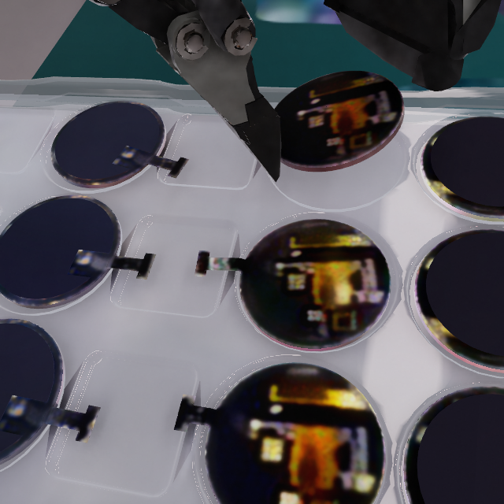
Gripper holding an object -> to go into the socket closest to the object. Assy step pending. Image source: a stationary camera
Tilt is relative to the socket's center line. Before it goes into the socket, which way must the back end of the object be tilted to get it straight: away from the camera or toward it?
The back end must be tilted 2° toward the camera.
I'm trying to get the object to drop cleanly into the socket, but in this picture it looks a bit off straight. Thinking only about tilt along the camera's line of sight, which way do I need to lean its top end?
Toward the camera
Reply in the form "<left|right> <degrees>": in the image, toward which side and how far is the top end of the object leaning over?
left 12
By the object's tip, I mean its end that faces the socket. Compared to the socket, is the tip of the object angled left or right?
Right.
